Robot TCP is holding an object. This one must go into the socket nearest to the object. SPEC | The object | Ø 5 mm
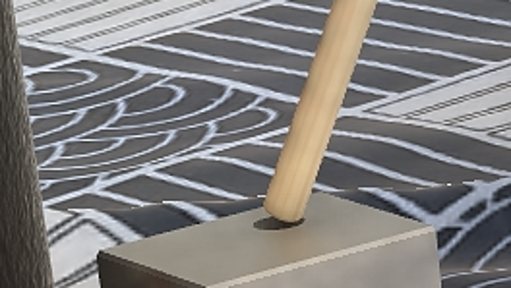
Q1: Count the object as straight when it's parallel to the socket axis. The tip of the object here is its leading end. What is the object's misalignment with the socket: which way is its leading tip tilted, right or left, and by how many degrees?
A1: Left, 23 degrees
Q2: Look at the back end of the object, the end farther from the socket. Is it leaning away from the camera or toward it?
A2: Toward it
